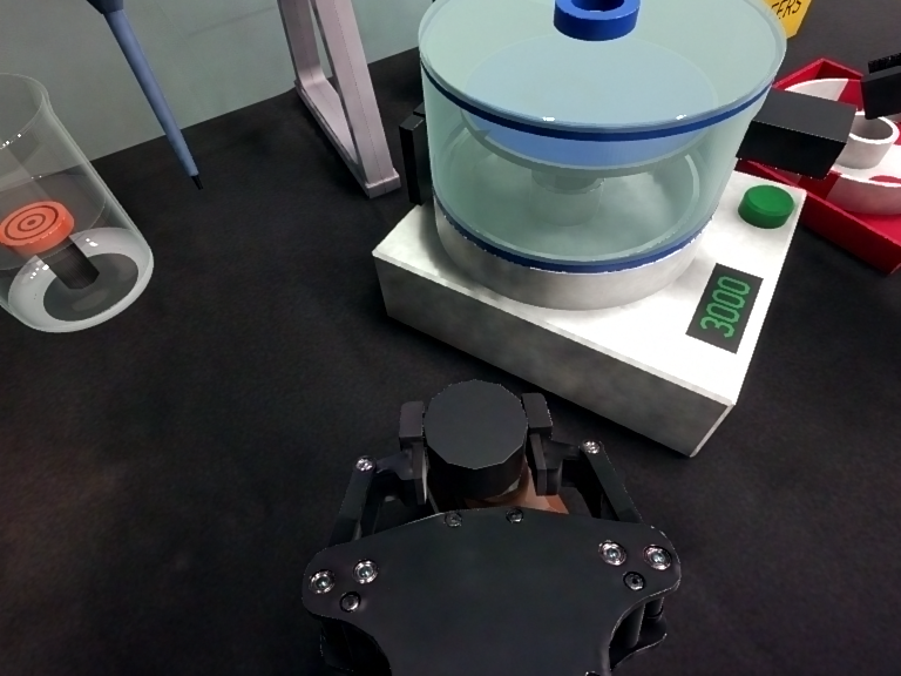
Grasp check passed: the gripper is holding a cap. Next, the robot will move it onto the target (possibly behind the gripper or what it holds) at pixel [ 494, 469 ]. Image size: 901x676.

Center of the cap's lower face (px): (476, 455)
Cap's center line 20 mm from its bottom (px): (474, 424)
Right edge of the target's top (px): (529, 470)
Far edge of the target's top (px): (494, 438)
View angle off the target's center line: 22 degrees
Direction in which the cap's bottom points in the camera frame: [0.05, 0.67, 0.74]
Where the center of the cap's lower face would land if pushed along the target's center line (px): (476, 462)
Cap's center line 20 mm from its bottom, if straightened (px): (475, 430)
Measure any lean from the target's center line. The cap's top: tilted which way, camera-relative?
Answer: Away from the camera.
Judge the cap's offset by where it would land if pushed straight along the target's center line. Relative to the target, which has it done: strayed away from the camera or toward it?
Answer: away
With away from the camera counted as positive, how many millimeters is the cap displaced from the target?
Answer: 2.7 mm
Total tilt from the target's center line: 6 degrees
